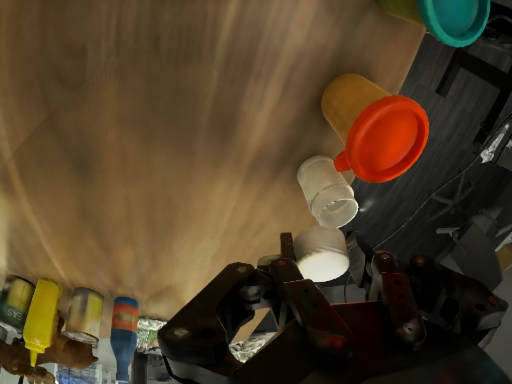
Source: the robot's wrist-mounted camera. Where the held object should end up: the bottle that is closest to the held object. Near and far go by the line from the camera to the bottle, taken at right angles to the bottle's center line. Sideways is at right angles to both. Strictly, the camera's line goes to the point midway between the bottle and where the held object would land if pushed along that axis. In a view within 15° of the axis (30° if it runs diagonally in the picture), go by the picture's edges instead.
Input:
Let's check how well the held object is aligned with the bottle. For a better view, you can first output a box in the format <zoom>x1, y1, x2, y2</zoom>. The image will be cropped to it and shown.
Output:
<zoom>250, 150, 390, 290</zoom>
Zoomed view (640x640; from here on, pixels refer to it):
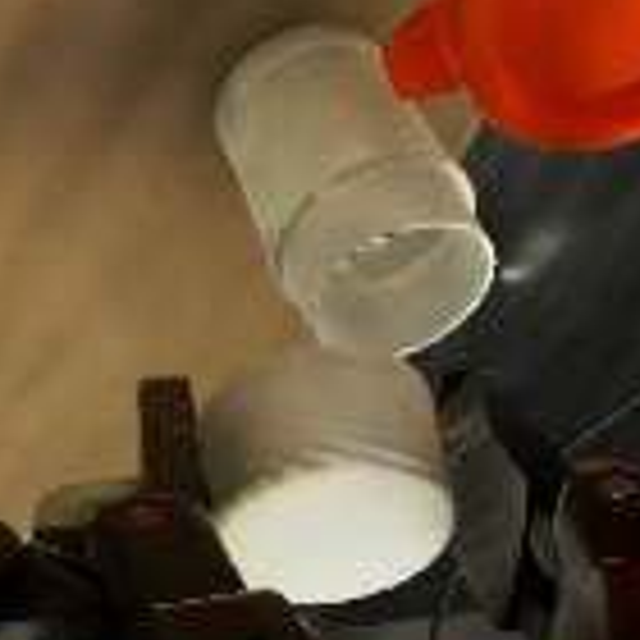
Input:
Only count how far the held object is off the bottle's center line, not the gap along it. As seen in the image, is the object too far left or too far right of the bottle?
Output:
Too far left
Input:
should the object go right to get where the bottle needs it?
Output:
yes
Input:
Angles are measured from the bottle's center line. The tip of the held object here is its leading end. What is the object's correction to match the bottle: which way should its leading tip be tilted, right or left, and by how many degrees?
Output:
Left, 8.8 degrees
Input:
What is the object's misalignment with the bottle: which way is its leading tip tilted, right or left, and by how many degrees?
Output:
Right, 8.8 degrees
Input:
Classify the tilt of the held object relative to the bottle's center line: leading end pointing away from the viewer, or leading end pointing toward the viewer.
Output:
Away
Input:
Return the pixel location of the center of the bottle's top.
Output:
(404, 296)
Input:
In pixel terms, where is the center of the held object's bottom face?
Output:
(314, 423)
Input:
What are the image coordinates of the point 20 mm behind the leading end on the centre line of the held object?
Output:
(334, 545)
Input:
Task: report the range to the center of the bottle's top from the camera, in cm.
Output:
17.8 cm
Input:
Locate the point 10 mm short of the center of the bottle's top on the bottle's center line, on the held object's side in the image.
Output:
(430, 347)
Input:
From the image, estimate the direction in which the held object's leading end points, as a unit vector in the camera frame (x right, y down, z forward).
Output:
[0.03, -0.65, 0.76]
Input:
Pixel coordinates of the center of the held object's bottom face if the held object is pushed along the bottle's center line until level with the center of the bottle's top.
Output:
(282, 339)
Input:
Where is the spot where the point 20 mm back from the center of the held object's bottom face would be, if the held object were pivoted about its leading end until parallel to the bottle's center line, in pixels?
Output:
(361, 545)
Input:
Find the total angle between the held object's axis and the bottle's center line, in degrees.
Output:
11.1 degrees
